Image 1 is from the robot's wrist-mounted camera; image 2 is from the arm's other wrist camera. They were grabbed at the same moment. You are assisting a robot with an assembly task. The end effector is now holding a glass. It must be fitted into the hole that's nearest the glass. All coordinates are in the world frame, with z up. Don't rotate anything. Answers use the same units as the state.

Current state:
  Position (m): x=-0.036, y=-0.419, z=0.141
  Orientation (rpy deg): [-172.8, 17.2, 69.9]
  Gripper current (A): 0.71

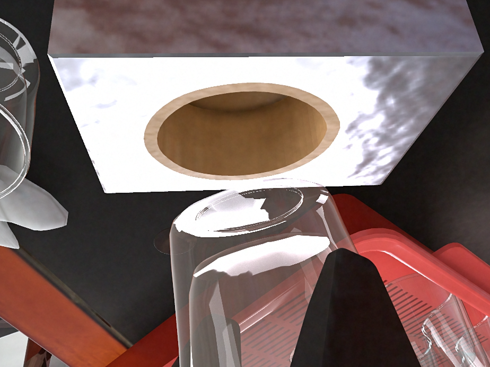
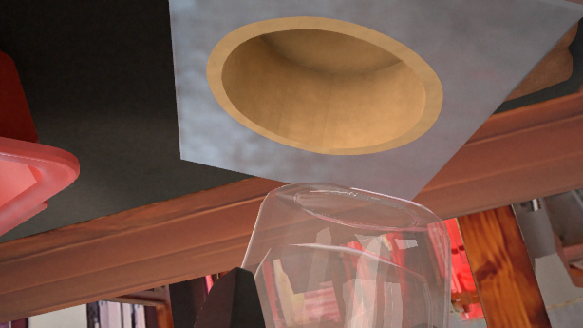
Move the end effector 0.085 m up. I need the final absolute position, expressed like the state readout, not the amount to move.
x=-0.036, y=-0.419, z=0.226
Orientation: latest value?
[-172.8, 17.2, 69.9]
